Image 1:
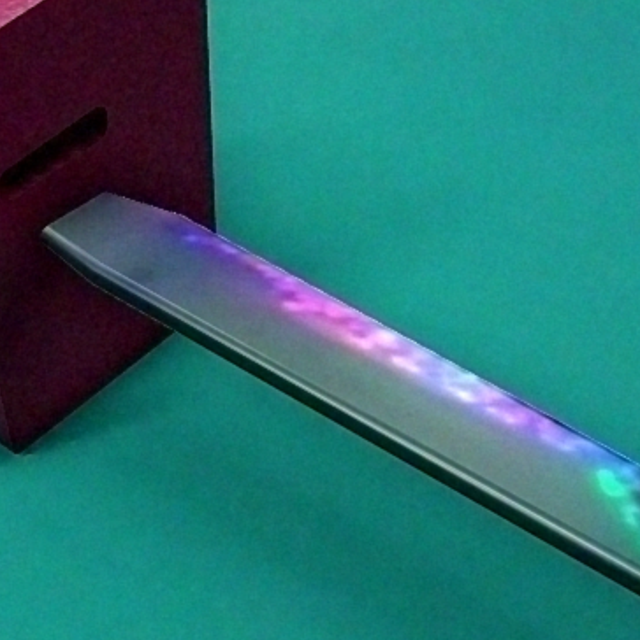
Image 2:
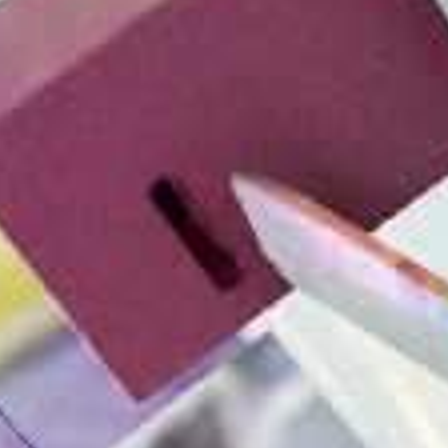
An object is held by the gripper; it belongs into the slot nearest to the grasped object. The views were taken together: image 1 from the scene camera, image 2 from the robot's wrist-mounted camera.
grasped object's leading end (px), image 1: (75, 216)
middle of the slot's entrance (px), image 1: (54, 154)
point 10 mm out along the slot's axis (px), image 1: (128, 192)
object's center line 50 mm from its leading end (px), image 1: (537, 472)
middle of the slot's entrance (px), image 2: (198, 233)
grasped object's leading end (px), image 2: (255, 214)
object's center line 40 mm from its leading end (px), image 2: (412, 309)
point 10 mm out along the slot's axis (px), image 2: (227, 264)
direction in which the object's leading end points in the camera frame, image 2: [-0.48, -0.24, 0.84]
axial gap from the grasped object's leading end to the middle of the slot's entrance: 2.8 mm
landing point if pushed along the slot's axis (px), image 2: (247, 206)
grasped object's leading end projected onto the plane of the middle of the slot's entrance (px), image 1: (55, 205)
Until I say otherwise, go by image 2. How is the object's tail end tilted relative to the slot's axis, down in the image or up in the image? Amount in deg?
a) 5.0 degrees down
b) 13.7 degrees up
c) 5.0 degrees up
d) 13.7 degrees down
c
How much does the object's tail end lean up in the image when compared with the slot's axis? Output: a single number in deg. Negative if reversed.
5.0
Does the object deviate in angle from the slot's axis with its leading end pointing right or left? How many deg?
left, 2.6 degrees
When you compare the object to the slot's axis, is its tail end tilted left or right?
right
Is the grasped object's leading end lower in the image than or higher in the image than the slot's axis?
higher
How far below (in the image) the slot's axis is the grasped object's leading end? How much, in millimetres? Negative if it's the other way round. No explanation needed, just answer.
-2.1
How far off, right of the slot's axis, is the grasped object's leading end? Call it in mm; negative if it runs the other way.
5.2
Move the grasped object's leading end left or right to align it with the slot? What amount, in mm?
left, 5.2 mm
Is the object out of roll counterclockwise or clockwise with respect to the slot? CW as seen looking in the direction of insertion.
clockwise
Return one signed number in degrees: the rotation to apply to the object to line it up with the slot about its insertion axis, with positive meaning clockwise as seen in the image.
-9.8
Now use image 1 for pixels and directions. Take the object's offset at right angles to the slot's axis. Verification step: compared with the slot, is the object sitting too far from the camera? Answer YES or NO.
YES
